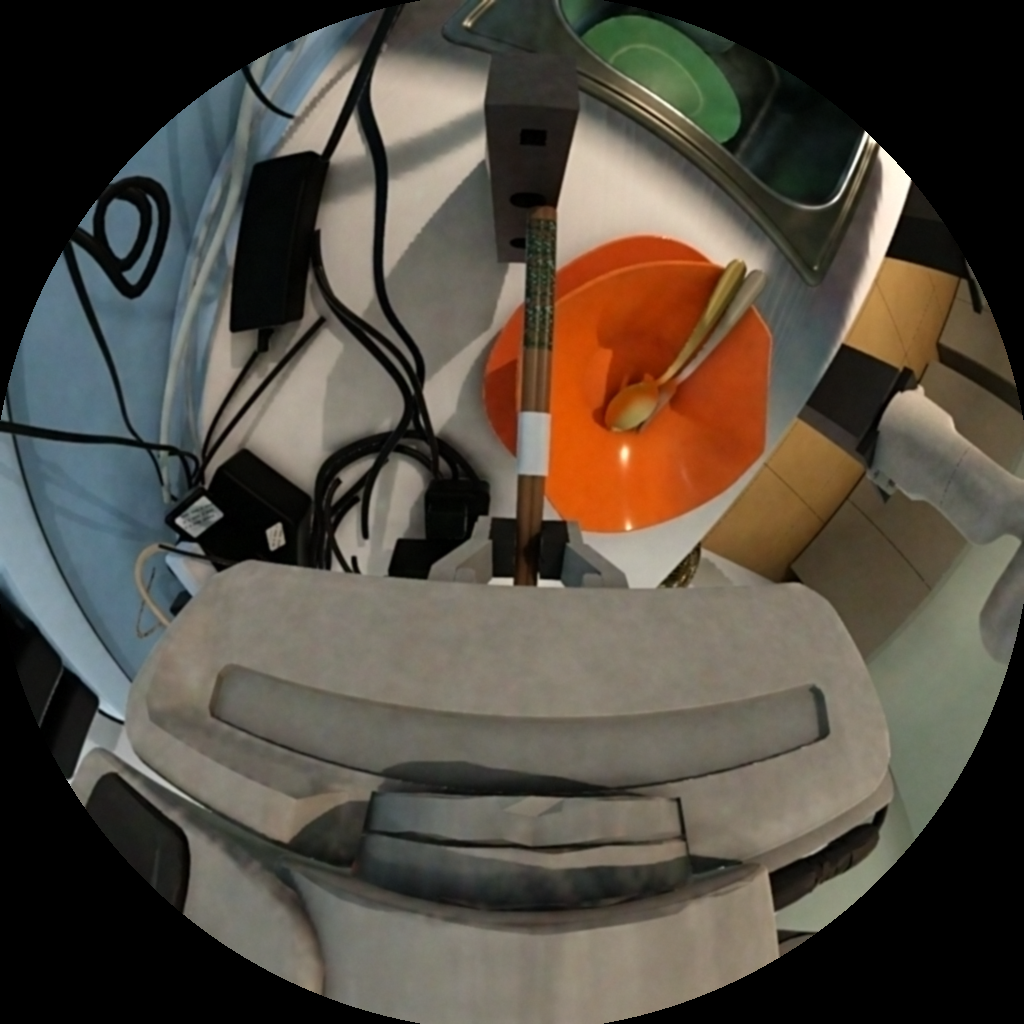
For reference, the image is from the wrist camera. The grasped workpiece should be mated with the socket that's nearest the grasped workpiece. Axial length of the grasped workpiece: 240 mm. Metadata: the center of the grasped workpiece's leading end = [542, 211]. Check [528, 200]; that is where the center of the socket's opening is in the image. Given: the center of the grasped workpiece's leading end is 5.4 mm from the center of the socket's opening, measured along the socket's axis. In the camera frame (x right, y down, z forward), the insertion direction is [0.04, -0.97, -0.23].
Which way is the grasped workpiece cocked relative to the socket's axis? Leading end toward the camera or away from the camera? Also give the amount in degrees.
away, 7 degrees
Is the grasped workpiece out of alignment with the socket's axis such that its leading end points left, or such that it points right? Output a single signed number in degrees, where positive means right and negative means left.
0
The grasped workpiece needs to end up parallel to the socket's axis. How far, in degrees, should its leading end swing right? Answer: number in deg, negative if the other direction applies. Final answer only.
0
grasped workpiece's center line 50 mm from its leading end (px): [539, 299]
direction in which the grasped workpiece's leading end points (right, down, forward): [0.05, -0.99, -0.10]
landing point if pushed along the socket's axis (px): [542, 203]
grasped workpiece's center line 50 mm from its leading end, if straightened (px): [539, 305]
